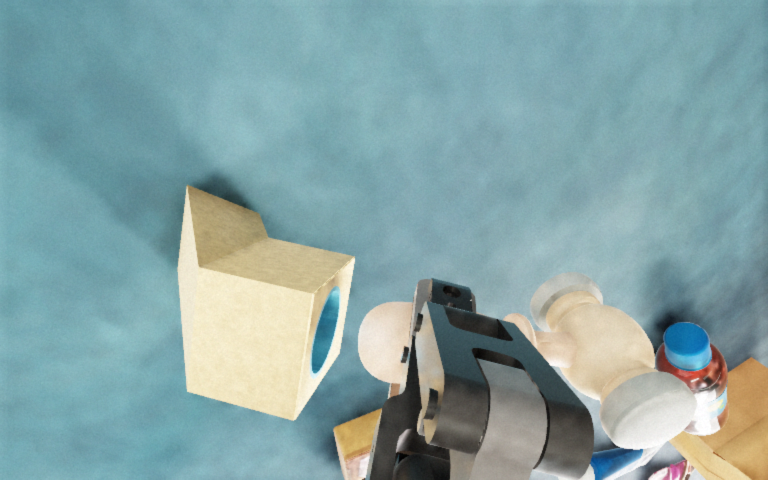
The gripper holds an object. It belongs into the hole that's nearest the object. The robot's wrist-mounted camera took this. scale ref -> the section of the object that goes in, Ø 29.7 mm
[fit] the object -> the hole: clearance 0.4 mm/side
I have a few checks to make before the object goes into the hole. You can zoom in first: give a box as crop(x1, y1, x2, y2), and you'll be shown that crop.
crop(220, 30, 670, 480)
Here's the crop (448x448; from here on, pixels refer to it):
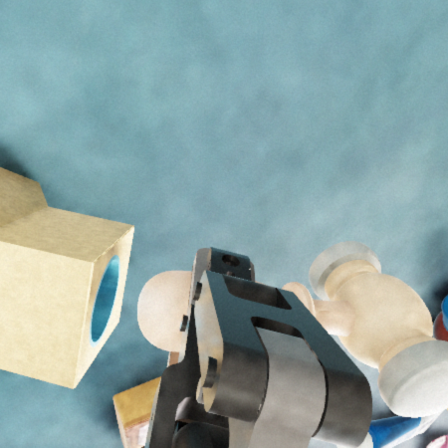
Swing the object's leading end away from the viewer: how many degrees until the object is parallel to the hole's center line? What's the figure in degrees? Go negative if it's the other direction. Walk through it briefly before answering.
If it were straight, the object would be seen about 82° from end-on
It's seen about 102° from end-on
Its rear end leans 102 - 82 = 20° away from the viewer, so its leading end points toward the viewer
Final answer: 20
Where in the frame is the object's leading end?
[138, 308]
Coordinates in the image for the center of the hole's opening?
[105, 300]
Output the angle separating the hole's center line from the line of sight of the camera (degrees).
78
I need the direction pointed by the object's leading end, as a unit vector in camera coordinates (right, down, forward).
[-0.96, -0.10, -0.25]
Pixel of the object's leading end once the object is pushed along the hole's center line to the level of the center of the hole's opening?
[107, 300]
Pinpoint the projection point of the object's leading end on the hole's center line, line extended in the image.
[138, 308]
